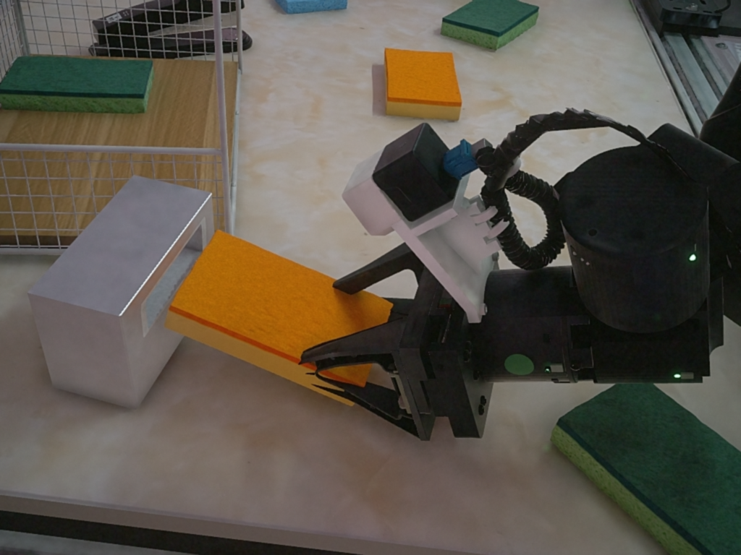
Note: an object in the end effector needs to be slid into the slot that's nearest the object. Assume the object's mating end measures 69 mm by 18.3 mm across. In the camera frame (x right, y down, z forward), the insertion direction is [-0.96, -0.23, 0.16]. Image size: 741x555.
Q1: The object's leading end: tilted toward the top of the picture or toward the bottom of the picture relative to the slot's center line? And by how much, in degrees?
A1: 9° up

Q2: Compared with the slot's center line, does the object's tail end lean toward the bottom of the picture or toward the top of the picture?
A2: down

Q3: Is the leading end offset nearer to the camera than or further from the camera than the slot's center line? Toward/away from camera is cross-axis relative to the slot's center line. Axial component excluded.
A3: further

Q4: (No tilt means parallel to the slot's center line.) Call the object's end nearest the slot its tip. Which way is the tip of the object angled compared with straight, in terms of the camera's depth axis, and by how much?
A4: Toward the camera, 11°

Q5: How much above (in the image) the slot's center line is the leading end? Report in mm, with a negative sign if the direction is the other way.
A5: 1.0

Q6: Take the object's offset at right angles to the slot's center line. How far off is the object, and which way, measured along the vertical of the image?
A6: 1.0 mm toward the top
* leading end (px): (190, 275)
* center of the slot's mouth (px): (175, 274)
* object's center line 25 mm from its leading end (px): (231, 293)
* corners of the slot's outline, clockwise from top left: (201, 223), (203, 250), (148, 328), (144, 301)
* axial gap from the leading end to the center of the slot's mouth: 6.6 mm
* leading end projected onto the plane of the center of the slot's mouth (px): (179, 273)
